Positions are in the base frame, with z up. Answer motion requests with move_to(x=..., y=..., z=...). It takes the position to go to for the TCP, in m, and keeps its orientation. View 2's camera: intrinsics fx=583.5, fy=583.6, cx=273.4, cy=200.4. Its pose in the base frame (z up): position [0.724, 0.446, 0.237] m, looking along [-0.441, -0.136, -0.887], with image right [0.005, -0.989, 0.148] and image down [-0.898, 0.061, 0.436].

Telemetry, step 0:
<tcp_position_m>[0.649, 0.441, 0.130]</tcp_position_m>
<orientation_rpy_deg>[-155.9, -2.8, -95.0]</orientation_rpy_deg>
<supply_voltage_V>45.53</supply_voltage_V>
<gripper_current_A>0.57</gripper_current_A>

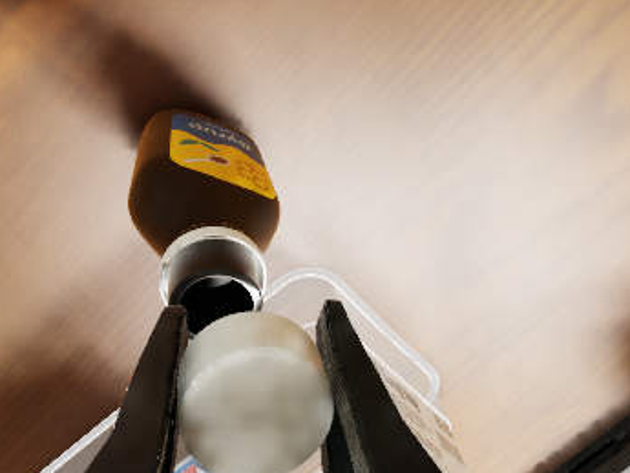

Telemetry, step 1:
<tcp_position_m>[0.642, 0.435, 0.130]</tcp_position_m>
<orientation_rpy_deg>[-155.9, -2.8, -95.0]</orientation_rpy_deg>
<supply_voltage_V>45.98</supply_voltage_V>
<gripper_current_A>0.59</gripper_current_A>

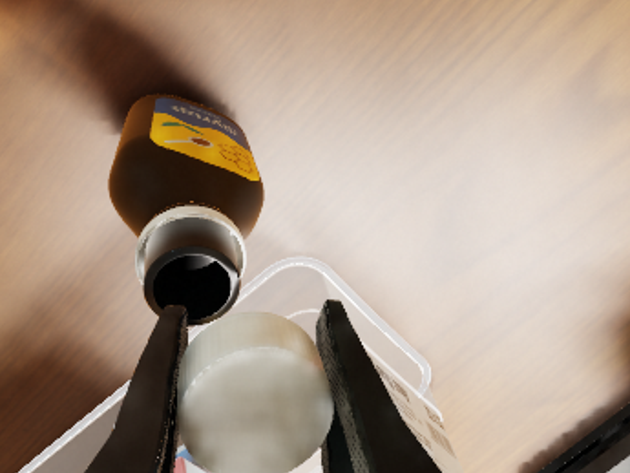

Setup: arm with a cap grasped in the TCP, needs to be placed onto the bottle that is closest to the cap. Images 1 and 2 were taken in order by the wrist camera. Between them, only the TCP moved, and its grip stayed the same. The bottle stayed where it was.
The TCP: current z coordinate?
0.130
